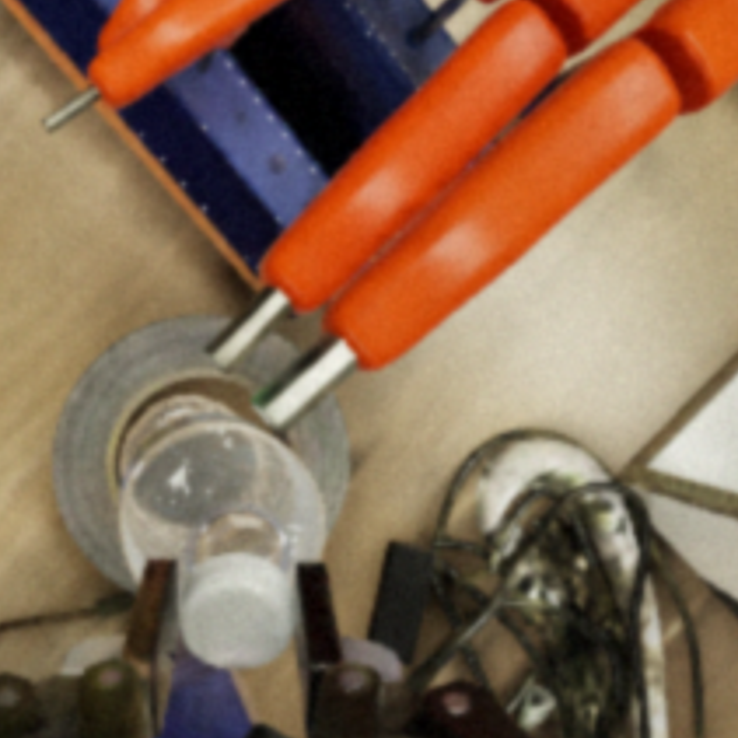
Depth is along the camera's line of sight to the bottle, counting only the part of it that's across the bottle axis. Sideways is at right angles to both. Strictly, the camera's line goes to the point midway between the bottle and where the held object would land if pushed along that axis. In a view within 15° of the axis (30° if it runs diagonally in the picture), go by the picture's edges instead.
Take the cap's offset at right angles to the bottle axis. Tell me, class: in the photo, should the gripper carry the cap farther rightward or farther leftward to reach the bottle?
It should carry it farther rightward.
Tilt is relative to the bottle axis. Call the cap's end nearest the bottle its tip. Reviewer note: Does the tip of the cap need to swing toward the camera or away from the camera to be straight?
The tip needs to swing 20° away from the camera.
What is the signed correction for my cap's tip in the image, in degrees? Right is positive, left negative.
-16°
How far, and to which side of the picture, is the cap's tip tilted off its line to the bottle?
16° to the right
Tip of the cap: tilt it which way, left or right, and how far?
16° to the left
